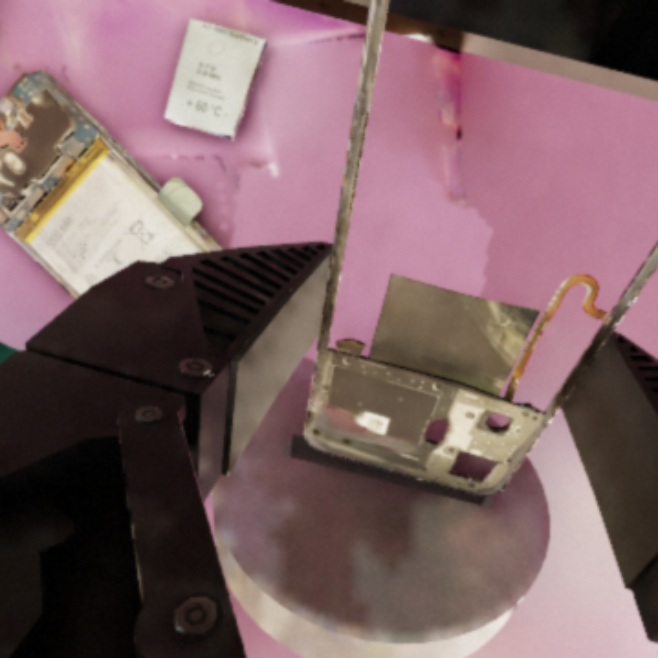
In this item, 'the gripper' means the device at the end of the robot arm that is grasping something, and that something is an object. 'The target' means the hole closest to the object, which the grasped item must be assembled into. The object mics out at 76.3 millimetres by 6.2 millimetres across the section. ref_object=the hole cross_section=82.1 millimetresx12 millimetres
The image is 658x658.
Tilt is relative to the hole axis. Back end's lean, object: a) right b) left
a

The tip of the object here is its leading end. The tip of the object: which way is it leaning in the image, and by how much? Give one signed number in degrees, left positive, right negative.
3.5°

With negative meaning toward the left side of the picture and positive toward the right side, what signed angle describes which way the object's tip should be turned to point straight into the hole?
+3.5°

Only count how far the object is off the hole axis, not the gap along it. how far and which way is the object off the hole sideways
3.9 mm right

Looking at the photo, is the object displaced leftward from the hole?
No

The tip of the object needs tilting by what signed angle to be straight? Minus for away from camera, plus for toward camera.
+4.7°

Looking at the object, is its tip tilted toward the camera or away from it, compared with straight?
away
